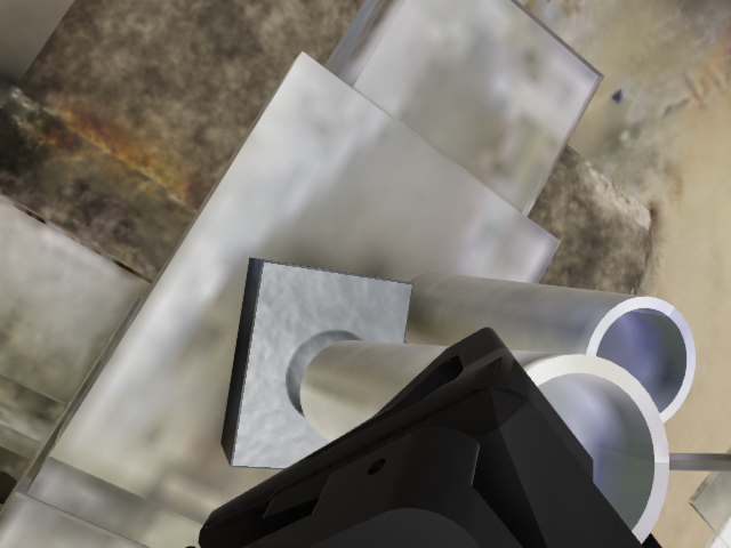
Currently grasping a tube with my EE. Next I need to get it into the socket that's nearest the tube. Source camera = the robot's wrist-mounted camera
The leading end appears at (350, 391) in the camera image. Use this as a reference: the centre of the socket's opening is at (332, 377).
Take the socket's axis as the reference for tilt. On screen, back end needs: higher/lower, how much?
Lower, 7°
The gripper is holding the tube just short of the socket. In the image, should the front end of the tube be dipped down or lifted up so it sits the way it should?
up
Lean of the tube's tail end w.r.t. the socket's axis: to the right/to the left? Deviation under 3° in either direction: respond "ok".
ok
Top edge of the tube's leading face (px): (348, 340)
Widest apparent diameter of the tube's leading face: 104 px
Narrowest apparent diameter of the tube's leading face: 97 px
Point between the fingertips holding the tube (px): (524, 410)
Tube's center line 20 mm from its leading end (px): (364, 396)
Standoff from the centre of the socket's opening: 29 mm
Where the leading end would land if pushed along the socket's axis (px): (332, 378)
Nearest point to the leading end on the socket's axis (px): (351, 390)
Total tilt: 7°
